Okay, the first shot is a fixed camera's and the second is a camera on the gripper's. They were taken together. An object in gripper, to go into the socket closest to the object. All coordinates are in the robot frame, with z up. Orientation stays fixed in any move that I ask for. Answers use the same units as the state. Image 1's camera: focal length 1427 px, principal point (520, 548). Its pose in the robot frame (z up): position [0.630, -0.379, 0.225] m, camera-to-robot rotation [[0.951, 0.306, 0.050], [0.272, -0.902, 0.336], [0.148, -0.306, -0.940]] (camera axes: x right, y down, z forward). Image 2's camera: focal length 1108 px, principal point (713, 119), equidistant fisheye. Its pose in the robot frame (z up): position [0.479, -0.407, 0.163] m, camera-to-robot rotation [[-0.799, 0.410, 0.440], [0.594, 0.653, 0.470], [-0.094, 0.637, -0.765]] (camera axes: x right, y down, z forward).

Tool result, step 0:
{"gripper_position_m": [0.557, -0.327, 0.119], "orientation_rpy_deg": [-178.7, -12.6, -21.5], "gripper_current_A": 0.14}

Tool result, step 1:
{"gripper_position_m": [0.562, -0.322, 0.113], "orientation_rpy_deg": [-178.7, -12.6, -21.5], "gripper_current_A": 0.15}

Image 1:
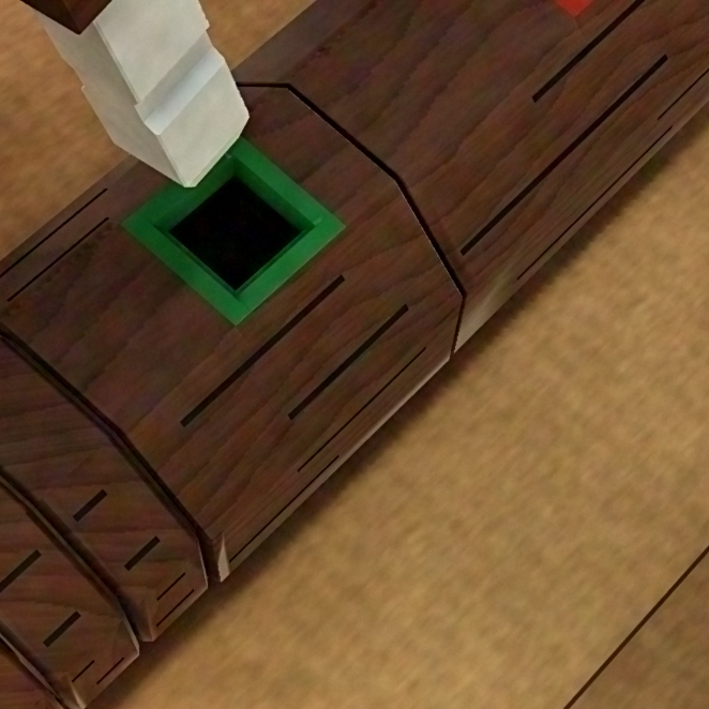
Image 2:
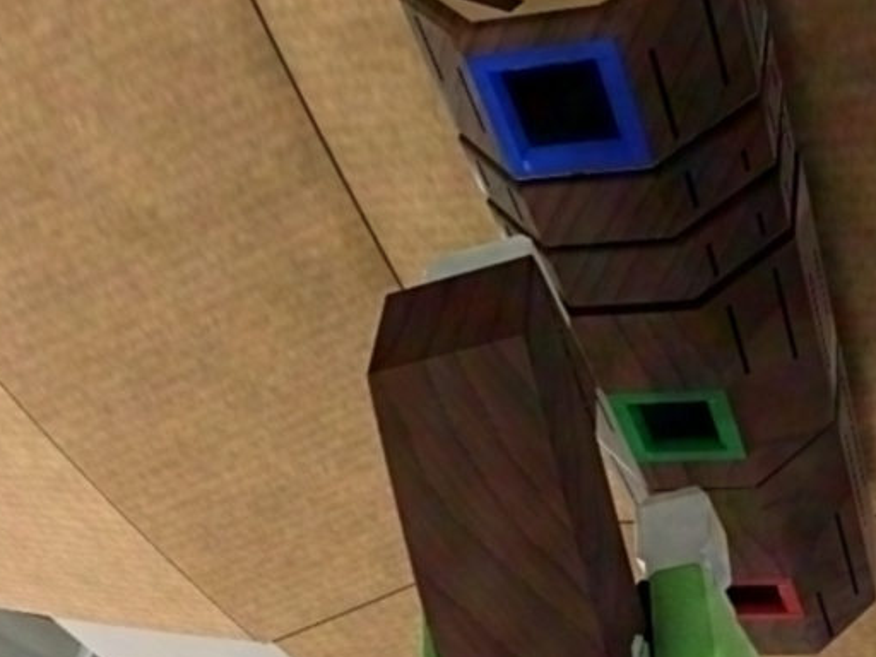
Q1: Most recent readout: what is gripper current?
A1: 0.15 A
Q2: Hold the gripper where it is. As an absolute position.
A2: [0.562, -0.322, 0.113]
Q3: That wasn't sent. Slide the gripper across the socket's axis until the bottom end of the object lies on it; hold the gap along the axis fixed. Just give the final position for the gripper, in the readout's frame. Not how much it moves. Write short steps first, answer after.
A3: Now at [0.562, -0.322, 0.113]
Move by [0.004, 0.001, 0.000]
x: 0.562 + 0.004 = 0.566
y: -0.322 + 0.001 = -0.321
z: 0.113 + 0.000 = 0.113
=> [0.566, -0.321, 0.113]
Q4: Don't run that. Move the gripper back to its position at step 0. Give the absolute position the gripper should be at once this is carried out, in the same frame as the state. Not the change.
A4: [0.557, -0.327, 0.119]
